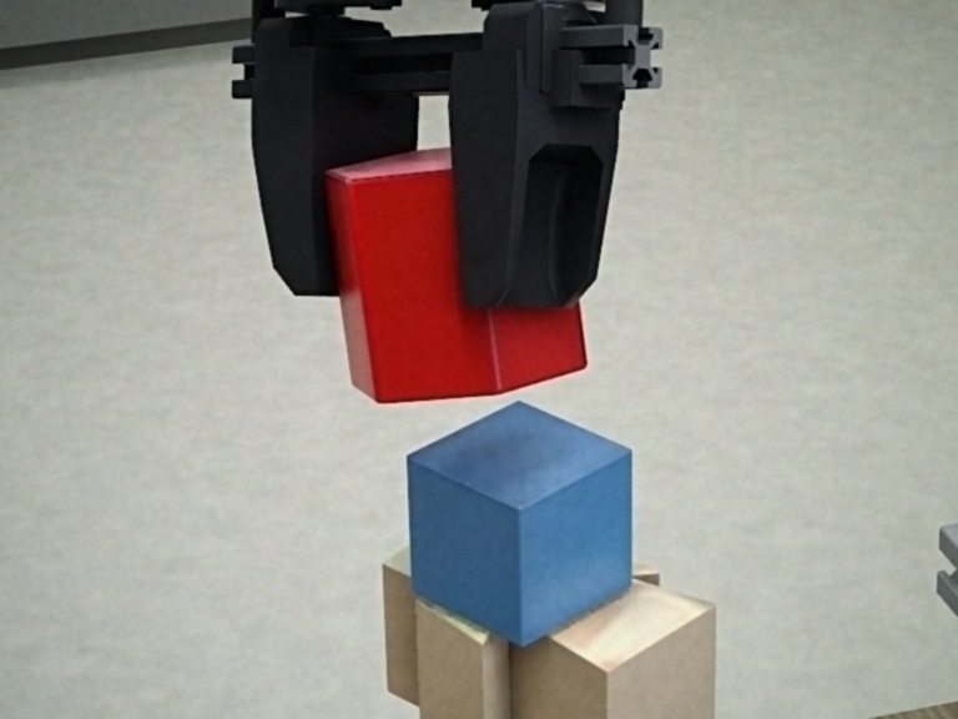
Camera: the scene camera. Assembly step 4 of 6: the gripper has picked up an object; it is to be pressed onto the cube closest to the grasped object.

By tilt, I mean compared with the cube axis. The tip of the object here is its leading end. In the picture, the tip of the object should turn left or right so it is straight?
left
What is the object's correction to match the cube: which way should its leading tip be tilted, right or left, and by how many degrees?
Left, 6 degrees
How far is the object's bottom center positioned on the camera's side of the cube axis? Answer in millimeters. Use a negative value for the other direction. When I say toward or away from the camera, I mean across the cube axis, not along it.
2.2
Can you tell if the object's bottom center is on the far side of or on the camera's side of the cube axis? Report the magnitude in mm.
camera's side, 2.2 mm
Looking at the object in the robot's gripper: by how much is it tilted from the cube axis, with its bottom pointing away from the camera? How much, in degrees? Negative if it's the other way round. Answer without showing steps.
-17
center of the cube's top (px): (519, 451)
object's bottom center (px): (468, 378)
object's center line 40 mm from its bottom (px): (439, 161)
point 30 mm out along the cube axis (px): (515, 306)
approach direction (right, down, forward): [0.03, 0.89, 0.45]
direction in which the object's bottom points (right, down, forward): [0.13, 0.98, 0.16]
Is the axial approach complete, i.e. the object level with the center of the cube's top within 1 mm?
no
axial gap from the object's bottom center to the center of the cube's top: 16.7 mm
